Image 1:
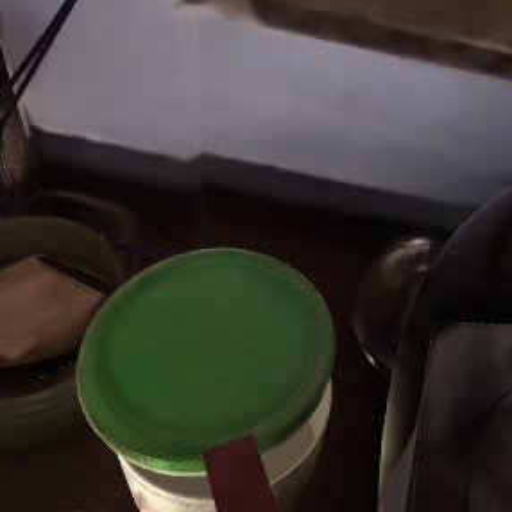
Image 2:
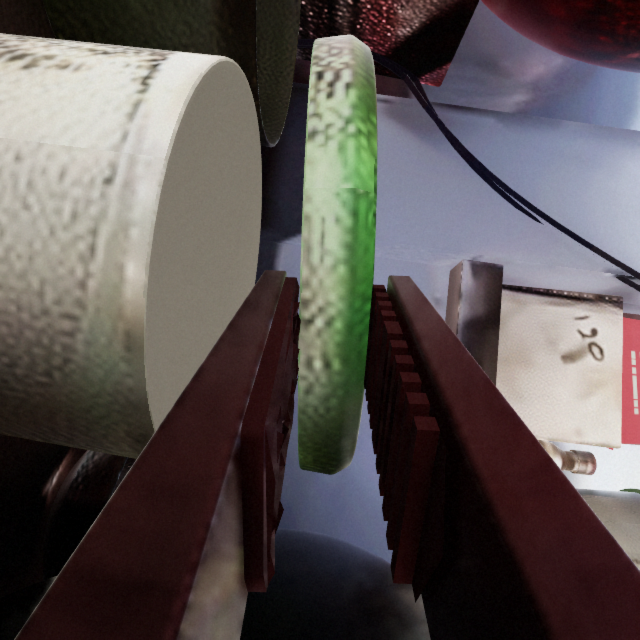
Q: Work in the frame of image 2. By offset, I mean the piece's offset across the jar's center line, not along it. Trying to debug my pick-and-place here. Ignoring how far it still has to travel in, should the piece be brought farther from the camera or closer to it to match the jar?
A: Closer

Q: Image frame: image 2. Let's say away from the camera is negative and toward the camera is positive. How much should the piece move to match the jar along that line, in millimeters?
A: +4.8 mm

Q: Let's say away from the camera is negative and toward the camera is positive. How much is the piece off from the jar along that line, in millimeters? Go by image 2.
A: -4.8 mm

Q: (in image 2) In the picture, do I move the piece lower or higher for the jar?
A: Move it lower in the picture.

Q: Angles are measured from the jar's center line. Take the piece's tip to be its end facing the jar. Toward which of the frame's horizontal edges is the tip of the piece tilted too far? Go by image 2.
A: Toward the bottom edge
